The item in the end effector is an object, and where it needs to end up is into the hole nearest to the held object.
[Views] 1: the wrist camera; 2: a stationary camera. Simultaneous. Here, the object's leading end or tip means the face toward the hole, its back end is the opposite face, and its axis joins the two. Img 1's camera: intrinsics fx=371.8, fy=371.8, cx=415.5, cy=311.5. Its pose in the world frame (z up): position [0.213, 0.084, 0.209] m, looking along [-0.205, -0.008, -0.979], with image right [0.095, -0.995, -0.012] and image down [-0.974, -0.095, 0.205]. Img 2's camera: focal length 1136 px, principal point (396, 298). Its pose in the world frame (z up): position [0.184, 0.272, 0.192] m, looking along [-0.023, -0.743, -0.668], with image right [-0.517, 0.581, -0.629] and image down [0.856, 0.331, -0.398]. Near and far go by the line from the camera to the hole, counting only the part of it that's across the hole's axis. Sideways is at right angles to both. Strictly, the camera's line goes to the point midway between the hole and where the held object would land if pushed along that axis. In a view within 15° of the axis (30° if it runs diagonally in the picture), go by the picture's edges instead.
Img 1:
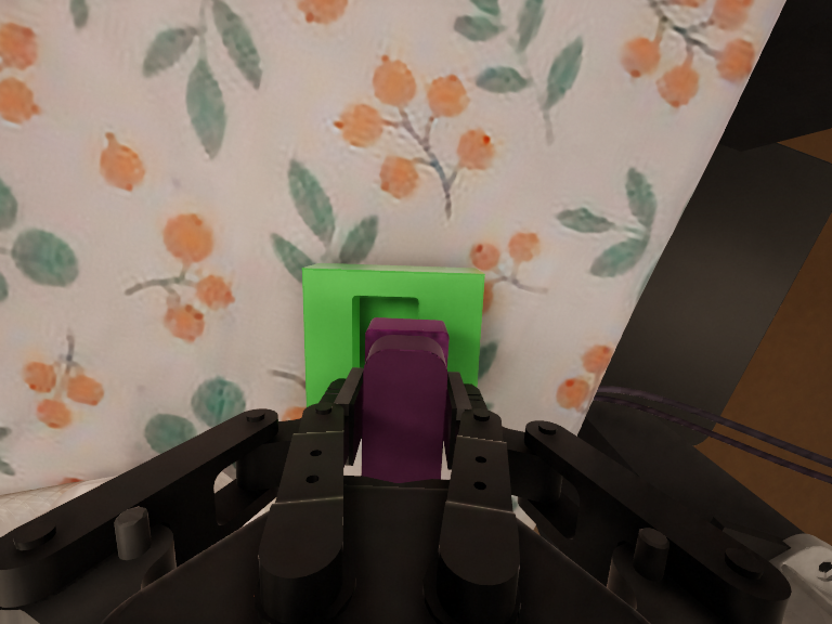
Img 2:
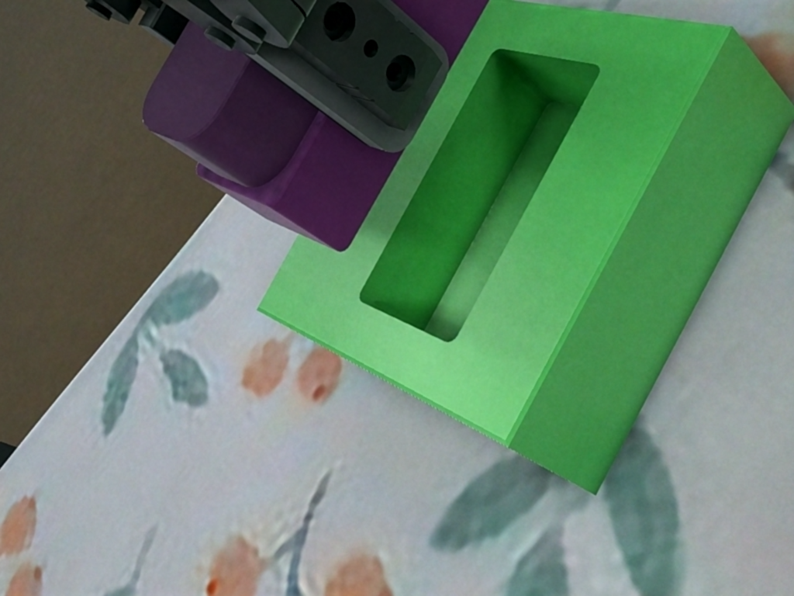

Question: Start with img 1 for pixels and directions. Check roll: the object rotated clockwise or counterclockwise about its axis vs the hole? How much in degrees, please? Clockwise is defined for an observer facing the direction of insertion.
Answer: 0.9° clockwise

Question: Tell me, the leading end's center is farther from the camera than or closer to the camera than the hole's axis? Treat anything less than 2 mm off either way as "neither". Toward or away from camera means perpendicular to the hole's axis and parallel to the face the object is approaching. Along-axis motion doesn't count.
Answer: farther

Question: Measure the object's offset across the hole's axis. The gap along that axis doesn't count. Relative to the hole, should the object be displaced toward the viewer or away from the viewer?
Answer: Toward the viewer

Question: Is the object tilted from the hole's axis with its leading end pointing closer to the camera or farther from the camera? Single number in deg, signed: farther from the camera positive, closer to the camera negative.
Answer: -0.1

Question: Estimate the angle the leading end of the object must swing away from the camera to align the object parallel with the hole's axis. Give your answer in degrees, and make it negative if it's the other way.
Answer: 0.1

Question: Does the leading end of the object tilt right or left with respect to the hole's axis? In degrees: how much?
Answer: 1.1° left
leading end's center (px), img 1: (405, 388)
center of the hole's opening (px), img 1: (384, 359)
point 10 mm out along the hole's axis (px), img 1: (382, 366)
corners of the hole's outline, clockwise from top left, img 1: (352, 295), (419, 297), (415, 419), (352, 417)
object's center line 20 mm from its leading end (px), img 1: (404, 409)
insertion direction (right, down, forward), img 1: [0.01, -0.20, 0.98]
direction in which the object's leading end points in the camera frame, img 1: [-0.01, -0.21, 0.98]
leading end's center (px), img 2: (378, 101)
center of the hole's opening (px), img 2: (474, 187)
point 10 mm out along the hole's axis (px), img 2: (446, 164)
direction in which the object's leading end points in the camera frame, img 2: [0.64, 0.41, 0.65]
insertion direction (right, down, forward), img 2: [0.63, 0.40, 0.67]
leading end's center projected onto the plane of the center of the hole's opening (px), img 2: (449, 158)
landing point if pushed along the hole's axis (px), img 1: (407, 368)

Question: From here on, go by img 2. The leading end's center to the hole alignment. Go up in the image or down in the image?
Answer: down

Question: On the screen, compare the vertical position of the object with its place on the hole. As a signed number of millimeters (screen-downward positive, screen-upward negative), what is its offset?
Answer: -1.5 mm
